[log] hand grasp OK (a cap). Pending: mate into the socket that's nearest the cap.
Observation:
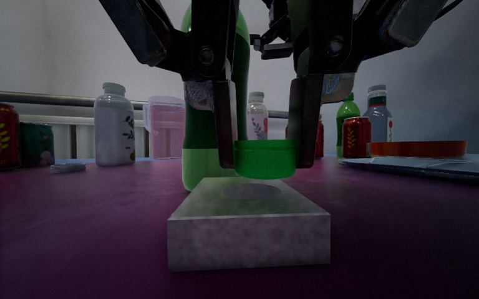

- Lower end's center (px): [264, 174]
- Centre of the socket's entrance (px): [251, 190]
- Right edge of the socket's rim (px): [281, 190]
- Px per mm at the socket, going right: 1.9
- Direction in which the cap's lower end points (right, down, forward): [0.02, 1.00, 0.04]
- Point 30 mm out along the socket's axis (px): [251, 132]
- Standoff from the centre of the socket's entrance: 9.1 mm
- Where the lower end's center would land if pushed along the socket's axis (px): [264, 192]
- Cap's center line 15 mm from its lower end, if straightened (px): [263, 143]
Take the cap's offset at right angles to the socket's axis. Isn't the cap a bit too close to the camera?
Yes
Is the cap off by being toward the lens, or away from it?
Toward the lens, 3.6 mm.
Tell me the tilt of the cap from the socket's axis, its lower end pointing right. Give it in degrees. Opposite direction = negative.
0.4
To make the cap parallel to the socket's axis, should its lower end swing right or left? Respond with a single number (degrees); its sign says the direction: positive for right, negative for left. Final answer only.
-0.4
